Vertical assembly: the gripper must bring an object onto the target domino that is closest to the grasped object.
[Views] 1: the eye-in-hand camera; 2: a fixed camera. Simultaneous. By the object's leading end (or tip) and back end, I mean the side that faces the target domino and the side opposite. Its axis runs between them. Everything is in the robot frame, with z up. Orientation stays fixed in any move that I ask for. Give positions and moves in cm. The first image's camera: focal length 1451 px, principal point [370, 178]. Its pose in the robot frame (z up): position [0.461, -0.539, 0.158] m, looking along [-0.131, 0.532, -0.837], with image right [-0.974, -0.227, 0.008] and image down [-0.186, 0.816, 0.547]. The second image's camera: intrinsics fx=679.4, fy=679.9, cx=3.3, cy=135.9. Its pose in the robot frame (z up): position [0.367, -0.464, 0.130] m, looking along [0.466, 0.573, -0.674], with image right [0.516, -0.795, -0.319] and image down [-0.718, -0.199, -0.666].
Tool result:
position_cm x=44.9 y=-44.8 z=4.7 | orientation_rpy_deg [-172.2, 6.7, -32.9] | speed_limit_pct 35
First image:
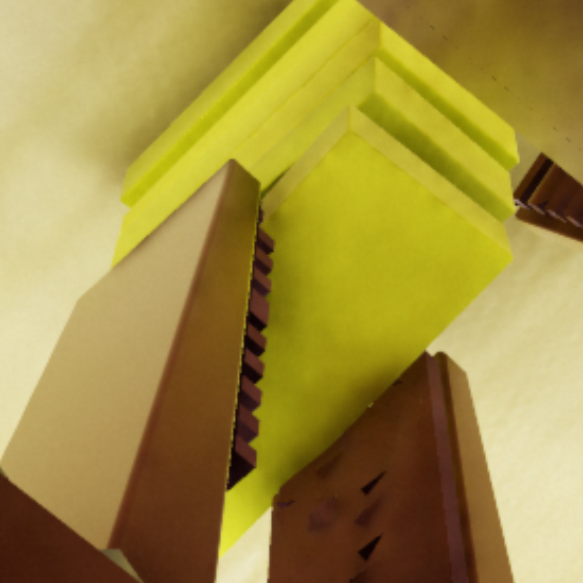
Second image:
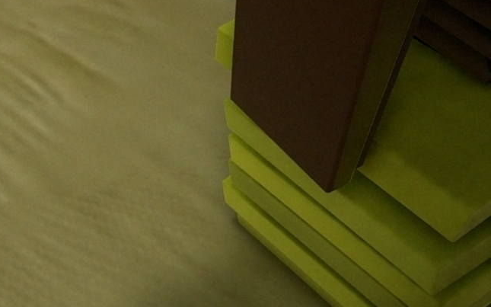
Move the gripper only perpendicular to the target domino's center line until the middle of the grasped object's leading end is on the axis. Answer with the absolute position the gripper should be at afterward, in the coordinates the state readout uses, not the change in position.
x=44.8 y=-44.8 z=4.7
